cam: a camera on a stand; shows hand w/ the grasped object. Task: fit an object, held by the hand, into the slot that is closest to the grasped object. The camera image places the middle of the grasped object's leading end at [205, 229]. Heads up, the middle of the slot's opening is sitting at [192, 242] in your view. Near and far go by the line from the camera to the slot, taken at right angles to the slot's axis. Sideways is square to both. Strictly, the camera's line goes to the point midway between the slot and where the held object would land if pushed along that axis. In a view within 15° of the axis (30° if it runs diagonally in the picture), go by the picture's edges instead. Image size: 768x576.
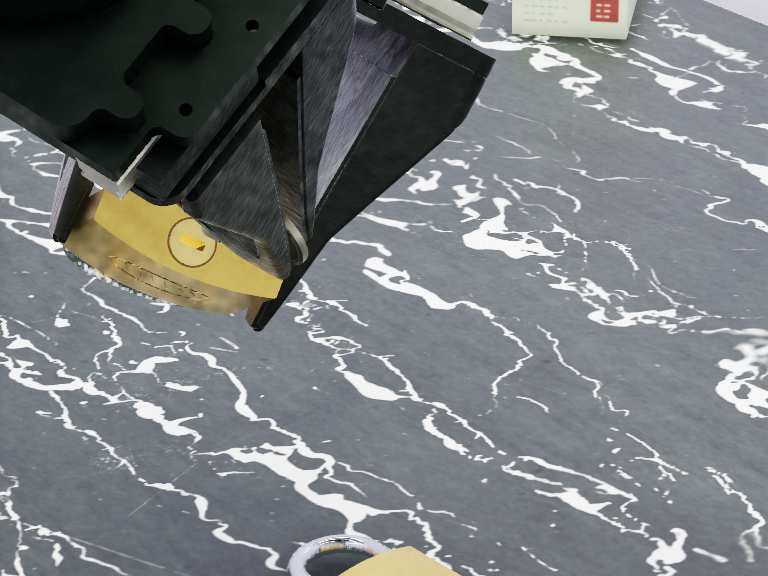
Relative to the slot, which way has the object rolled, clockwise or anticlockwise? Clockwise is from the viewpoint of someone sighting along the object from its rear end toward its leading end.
clockwise

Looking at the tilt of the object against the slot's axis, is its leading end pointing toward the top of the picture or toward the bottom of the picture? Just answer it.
up

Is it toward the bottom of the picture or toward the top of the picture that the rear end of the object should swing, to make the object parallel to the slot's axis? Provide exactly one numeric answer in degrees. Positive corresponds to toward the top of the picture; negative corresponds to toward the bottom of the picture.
8.4

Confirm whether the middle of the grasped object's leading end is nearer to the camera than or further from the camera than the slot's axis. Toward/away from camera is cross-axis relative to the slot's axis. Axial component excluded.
nearer

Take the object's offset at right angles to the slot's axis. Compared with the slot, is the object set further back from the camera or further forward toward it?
Further forward

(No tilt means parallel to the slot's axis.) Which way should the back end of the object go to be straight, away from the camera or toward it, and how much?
Toward the camera, 5.0 degrees.

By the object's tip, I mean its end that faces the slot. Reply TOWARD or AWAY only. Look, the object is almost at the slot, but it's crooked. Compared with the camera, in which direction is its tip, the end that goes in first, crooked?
TOWARD

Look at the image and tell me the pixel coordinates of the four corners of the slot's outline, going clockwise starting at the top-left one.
[182, 232], [206, 242], [202, 252], [178, 241]

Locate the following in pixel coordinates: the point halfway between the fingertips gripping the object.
[239, 225]

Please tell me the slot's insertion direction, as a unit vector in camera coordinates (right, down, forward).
[-0.35, 0.10, 0.93]

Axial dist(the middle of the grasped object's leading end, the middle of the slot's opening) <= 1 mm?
no

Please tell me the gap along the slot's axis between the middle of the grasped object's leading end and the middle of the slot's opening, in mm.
31.6 mm

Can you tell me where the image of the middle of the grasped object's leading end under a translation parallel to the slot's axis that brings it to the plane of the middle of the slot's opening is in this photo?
[166, 247]

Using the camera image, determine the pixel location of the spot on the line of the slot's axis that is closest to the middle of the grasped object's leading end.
[232, 224]
